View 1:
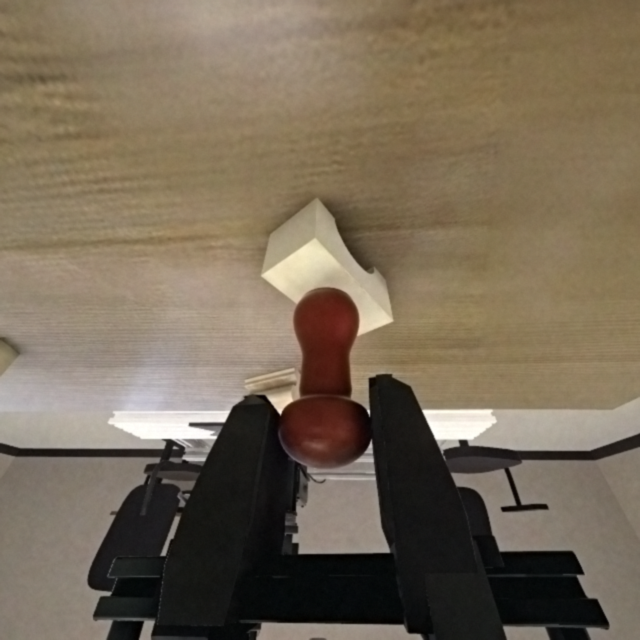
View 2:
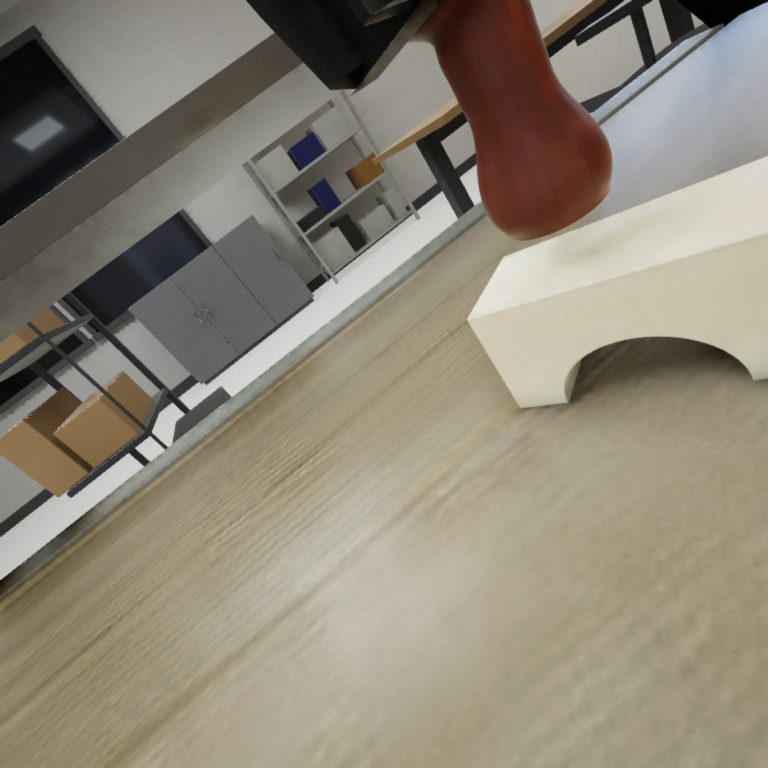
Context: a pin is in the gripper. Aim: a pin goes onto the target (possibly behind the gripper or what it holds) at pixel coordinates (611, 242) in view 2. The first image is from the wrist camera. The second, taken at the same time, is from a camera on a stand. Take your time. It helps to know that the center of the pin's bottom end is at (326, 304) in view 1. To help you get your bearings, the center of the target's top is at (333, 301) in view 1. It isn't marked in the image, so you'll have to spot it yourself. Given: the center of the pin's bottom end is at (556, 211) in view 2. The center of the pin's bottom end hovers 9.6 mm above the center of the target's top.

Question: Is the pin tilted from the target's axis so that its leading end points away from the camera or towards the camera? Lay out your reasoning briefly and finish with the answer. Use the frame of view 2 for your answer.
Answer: If it were straight, the pin would be seen about 73° from end-on
It's seen about 70° from end-on
Its rear end leans 73 - 70 = 3° towards the camera, so its leading end points away from the camera
Answer: Away
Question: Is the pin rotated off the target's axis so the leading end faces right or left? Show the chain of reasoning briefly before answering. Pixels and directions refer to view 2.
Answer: Leading end at (556, 211)
30 mm back along its center line: (496, 68)
If it were straight, that would be at (492, 70)
The difference has a component of 5.3 px right
At about 6.16 px/mm, that's 5.3 / 6.16 = 0.9 mm
Its rear end leans asin(0.9 / 30) = 2° that way, so its leading end points left
Answer: Left
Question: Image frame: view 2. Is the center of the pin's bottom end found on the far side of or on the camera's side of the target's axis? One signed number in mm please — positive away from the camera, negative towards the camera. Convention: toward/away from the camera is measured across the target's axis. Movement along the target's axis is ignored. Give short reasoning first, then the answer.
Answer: View 2: leading end at (556, 211), target at (611, 242)
View 1: leading end at (326, 304), target at (333, 301)
Let g be the gap along the axis, d the offset away from view 2's camera, and s the offset to the right in view 2
s ≈ -7.1 mm
In view 2 it looks 10.8 mm out along the axis: 0.92 g + 0.39 d + 0.01 s = 10.8
In view 1 it looks 1.4 mm out along the axis: 0.73 g - 0.55 d + 0.39 s = 1.4
Solving: g = 9.6 mm, d = 5.2 mm
Answer: 5.2
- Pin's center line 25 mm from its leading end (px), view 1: (325, 360)
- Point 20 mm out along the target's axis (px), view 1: (333, 337)
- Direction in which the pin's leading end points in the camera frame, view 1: [0.02, -0.82, 0.58]
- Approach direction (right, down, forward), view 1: [0.02, -0.78, 0.62]
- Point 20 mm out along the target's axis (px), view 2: (574, 151)
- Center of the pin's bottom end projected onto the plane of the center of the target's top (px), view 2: (574, 249)
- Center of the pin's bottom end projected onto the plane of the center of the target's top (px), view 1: (326, 287)
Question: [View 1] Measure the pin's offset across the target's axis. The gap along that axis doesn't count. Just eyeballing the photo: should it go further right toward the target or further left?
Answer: It should go further right.
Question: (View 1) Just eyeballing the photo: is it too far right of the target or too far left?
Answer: It's too far left.
